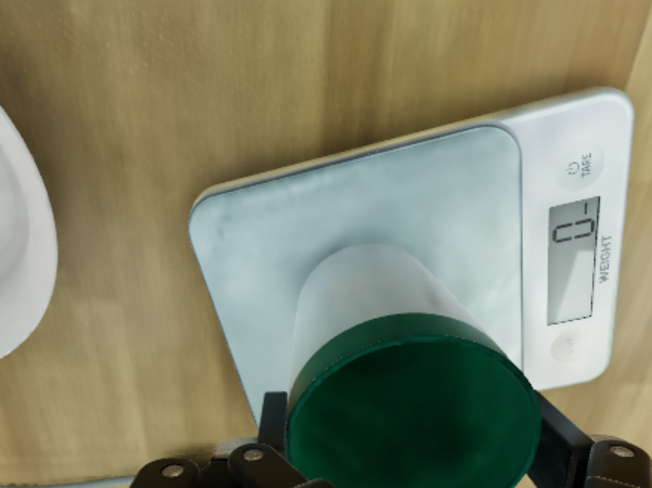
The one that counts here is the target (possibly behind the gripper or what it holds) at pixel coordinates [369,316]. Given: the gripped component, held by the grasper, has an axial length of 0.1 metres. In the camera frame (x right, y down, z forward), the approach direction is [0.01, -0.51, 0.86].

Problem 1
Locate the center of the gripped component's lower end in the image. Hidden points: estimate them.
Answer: (365, 309)

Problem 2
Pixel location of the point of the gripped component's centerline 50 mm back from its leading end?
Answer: (383, 363)

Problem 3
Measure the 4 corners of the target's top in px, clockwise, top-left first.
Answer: (174, 203), (522, 113), (524, 406), (265, 453)

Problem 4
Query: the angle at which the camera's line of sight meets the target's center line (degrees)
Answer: 27.0°

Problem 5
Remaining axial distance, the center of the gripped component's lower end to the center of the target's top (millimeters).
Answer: 11.5 mm

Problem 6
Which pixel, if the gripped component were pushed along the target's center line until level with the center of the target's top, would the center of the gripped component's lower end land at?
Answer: (363, 299)

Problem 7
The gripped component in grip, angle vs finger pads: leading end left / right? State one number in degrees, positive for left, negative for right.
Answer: 0.9

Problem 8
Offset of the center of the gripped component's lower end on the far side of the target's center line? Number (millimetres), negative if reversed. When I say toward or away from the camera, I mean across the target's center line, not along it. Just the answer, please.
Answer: -9.9

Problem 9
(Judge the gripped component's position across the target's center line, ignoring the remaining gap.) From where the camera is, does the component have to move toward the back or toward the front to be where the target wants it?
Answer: back

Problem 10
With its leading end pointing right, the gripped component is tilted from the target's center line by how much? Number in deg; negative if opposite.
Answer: -0.8
